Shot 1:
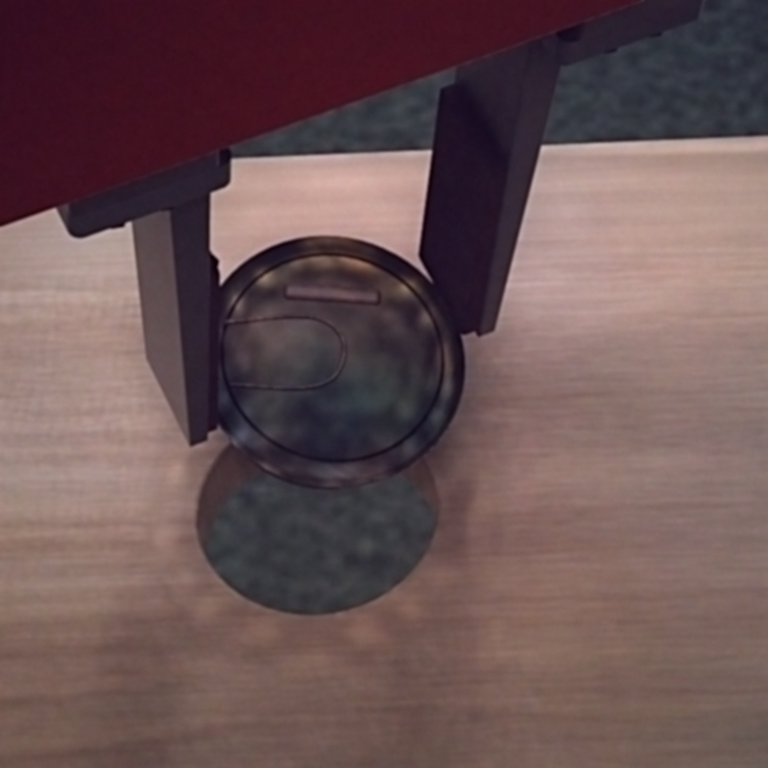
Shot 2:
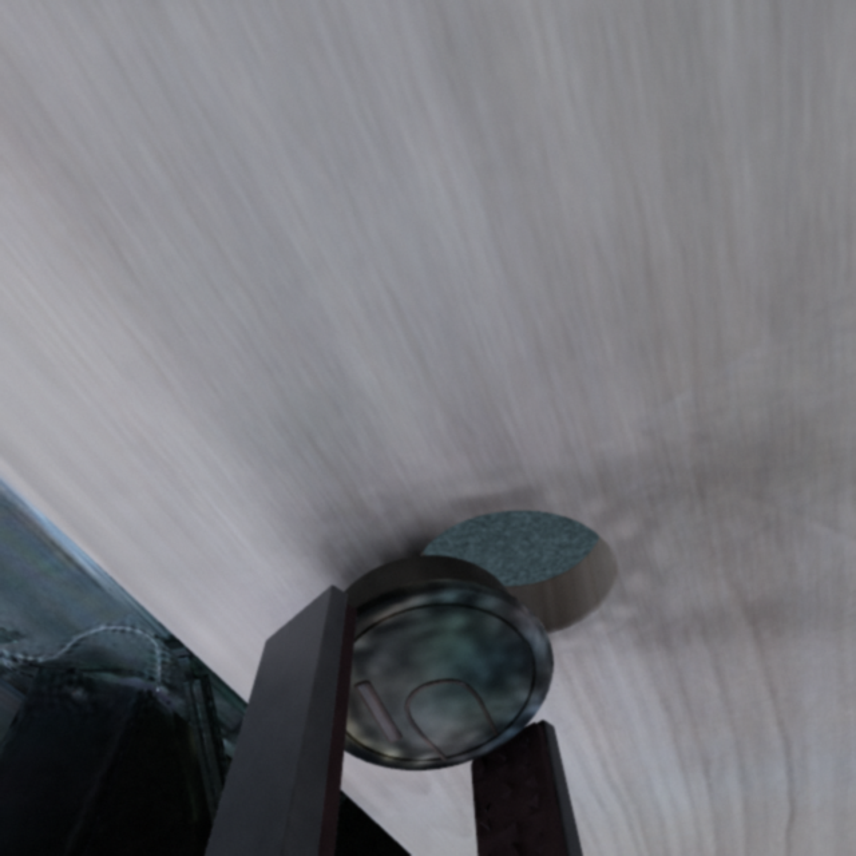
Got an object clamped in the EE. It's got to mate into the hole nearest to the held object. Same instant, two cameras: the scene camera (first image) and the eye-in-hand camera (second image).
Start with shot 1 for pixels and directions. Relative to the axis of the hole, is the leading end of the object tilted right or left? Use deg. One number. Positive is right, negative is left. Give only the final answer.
-9
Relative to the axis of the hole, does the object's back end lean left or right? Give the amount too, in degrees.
Right, 9°
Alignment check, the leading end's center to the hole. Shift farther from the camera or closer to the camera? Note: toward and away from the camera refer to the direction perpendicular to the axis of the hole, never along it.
Closer
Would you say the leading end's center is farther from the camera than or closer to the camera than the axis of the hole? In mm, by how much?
Farther, 20.6 mm
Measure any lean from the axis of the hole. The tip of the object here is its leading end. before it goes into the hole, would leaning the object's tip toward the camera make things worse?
no
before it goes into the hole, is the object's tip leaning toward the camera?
no
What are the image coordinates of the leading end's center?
(323, 382)
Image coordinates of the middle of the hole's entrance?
(316, 508)
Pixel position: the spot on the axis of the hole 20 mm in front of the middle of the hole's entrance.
(307, 449)
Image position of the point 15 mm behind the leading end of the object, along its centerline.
(333, 352)
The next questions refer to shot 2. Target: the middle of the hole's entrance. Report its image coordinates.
(513, 581)
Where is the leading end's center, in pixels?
(422, 635)
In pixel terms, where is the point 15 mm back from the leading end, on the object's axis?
(431, 688)
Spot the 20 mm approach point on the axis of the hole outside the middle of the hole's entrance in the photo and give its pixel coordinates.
(522, 662)
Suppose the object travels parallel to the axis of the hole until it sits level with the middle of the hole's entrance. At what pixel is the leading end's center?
(422, 596)
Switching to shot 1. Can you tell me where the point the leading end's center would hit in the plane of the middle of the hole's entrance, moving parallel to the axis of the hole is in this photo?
(328, 413)
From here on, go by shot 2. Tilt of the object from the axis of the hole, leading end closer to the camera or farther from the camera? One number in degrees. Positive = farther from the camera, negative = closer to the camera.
+15
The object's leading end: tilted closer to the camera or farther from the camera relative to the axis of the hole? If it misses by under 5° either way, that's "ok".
Farther
